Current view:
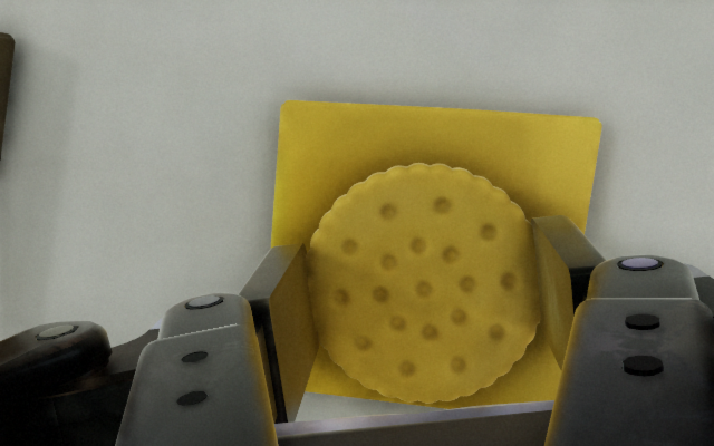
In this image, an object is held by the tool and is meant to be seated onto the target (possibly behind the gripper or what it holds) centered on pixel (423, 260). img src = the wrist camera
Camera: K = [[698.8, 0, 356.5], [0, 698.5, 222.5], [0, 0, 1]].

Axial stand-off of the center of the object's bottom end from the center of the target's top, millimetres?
Hard to tell from nearly end-on: about 2 to 18 mm. A side view would help.
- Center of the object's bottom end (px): (423, 283)
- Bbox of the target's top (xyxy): [259, 91, 604, 423]
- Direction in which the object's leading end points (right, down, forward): [0.08, -0.21, 0.97]
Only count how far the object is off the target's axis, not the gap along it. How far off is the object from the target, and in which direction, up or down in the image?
3.0 mm down
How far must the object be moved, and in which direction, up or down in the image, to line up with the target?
3.0 mm up
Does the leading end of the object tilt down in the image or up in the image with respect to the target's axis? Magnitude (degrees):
Up, 3.7°
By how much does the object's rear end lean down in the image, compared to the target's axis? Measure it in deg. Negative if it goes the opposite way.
+3.7
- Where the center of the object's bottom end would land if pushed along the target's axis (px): (423, 274)
